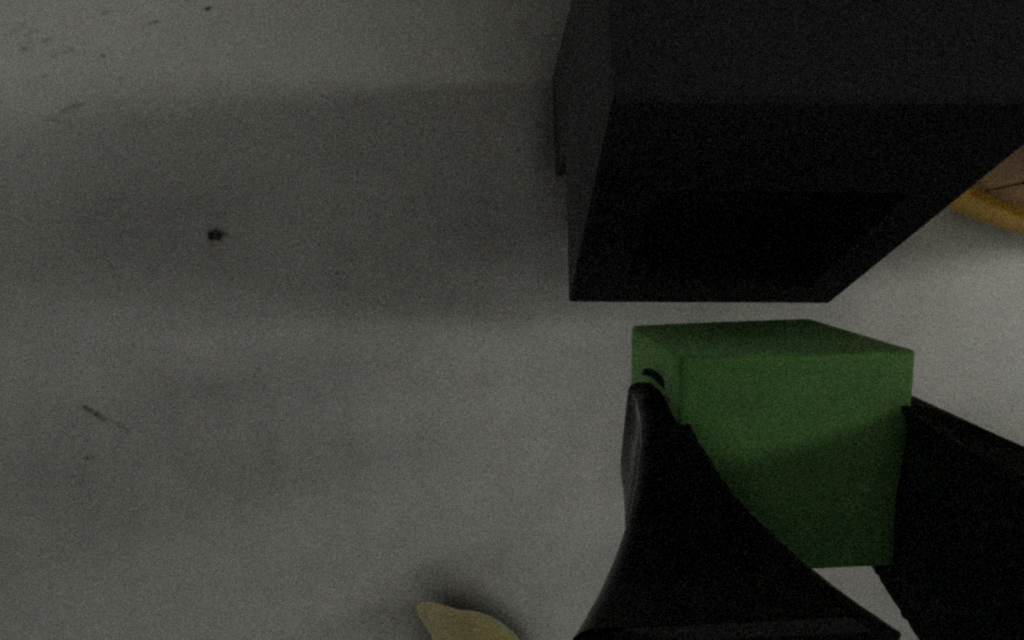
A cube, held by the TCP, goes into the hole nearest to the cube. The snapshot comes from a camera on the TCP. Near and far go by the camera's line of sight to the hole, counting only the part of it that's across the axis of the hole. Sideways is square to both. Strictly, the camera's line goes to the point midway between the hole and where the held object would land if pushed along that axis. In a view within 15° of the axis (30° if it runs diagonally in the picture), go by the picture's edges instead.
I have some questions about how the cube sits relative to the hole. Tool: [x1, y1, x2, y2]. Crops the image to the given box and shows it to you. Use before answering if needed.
[424, 40, 1024, 640]
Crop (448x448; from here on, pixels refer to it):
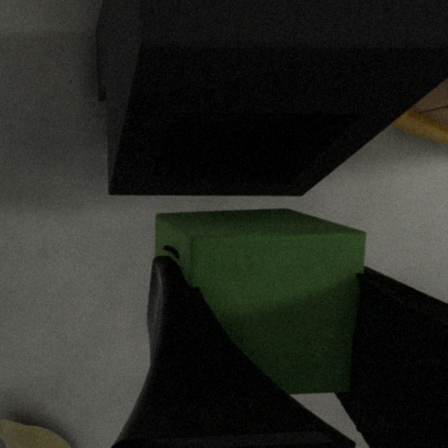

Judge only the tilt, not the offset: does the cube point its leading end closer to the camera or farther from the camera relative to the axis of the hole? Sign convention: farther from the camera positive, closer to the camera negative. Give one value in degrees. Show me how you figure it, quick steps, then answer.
If it were straight, the cube would be seen about 73° from end-on
It's seen about 99° from end-on
Its rear end leans 99 - 73 = 26° farther from the camera, so its leading end points closer to the camera
Final answer: -26

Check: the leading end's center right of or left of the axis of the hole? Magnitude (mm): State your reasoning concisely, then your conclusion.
Leading end at (247, 219), hole at (240, 153)
Gap along the axis ≈ 16.4 mm
Pushed straight in, it lands at (239, 154)
Its miss has a component of 1.4 px left
Scale that way ≈ 4.48 px/mm
Offset = 1.4 / 4.48 = 0.3 mm
Final answer: Left, 0.3 mm

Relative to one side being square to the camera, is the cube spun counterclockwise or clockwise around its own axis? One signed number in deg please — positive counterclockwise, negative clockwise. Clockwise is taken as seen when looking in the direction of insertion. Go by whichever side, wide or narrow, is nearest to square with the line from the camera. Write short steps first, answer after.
Across its leading end, its midline runs from (170, 222) to (323, 217)
Square to the camera, that would run from (169, 217) to (333, 222)
So it's rolled about 22° clockwise
Final answer: -22

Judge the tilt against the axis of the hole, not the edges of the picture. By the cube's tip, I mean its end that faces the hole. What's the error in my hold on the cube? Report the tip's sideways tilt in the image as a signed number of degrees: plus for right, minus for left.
8°

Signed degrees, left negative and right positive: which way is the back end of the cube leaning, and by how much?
-8°

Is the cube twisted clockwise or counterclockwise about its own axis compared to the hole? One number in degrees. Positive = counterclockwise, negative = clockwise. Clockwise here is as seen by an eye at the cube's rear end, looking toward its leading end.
-1

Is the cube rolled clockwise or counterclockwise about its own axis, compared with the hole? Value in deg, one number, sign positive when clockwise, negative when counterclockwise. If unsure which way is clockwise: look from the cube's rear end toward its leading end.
+1

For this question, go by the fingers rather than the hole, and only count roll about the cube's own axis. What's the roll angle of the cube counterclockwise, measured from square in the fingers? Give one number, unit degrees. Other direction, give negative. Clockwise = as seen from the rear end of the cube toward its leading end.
0

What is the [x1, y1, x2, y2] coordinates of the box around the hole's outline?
[147, 112, 365, 183]

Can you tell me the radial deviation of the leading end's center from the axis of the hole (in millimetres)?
0.6 mm
